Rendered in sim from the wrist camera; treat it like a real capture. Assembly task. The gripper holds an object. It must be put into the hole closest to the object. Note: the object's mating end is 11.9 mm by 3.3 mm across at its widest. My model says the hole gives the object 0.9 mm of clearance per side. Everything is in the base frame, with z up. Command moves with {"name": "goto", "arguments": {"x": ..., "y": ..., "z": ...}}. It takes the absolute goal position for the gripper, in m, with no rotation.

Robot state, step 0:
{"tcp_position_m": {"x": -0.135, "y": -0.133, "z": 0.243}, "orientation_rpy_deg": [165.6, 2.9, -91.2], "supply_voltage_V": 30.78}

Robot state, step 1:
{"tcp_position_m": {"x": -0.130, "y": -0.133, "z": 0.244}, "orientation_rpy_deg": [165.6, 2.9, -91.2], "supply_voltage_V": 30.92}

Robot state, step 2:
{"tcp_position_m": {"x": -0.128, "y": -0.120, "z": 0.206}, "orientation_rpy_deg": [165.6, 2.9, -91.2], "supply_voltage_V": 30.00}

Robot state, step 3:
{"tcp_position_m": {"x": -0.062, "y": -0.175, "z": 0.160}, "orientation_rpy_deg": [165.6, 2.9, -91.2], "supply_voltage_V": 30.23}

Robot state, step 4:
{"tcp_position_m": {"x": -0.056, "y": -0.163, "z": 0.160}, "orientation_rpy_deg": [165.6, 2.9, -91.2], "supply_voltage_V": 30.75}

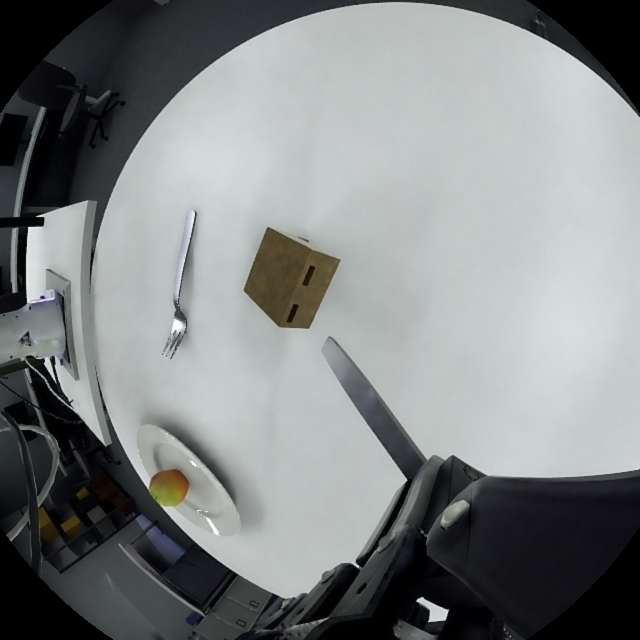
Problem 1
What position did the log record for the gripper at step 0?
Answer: {"x": -0.135, "y": -0.133, "z": 0.243}
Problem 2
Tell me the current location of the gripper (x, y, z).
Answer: {"x": -0.056, "y": -0.163, "z": 0.160}
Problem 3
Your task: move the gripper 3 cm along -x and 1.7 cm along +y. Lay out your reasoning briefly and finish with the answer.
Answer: Now at {"x": -0.056, "y": -0.163, "z": 0.160}
Move by {"x": -0.030, "y": 0.017, "z": 0.000}
x: -0.056 - 0.030 = -0.086
y: -0.163 + 0.017 = -0.146
z: 0.160 + 0.000 = 0.160
Final answer: {"name": "goto", "arguments": {"x": -0.086, "y": -0.146, "z": 0.160}}
